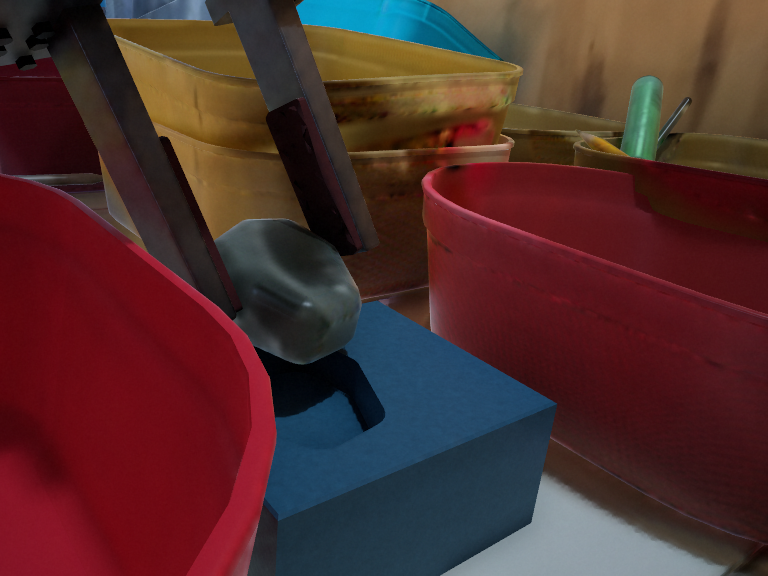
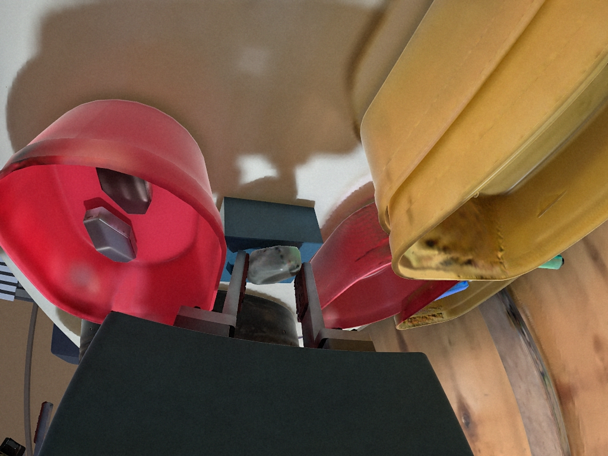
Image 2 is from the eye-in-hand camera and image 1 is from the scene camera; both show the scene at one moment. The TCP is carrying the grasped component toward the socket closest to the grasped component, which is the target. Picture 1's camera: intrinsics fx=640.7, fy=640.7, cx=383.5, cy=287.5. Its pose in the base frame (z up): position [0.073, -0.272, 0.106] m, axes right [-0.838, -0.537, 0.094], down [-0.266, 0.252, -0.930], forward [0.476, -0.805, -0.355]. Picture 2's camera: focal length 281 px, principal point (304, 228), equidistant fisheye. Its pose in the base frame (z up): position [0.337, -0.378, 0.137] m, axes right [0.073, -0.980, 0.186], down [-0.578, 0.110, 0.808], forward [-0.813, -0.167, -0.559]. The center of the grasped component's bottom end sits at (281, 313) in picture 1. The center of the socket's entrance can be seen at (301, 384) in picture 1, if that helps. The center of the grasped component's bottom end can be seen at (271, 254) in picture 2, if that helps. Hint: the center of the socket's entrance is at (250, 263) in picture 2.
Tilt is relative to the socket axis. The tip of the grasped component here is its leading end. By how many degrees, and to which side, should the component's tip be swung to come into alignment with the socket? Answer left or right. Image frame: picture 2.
2 degrees, left

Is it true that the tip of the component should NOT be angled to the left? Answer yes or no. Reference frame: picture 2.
no

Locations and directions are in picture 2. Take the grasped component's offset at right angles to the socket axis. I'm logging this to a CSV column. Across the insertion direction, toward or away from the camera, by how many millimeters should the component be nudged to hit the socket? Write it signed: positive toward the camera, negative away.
-19.9

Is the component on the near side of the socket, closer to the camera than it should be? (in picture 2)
Yes

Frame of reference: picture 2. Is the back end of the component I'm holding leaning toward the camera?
No.

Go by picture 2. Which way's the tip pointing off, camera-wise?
Toward the camera.
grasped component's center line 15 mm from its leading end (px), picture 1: (291, 261)
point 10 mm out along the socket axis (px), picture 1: (303, 343)
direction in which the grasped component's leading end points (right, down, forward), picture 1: [-0.24, 0.85, 0.47]
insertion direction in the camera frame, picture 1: [-0.09, 0.93, 0.35]
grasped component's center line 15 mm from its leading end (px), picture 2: (273, 275)
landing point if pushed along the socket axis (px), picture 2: (269, 247)
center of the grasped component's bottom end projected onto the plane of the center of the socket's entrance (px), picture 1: (280, 335)

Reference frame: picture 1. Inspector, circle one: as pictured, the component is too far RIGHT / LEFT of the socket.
Left
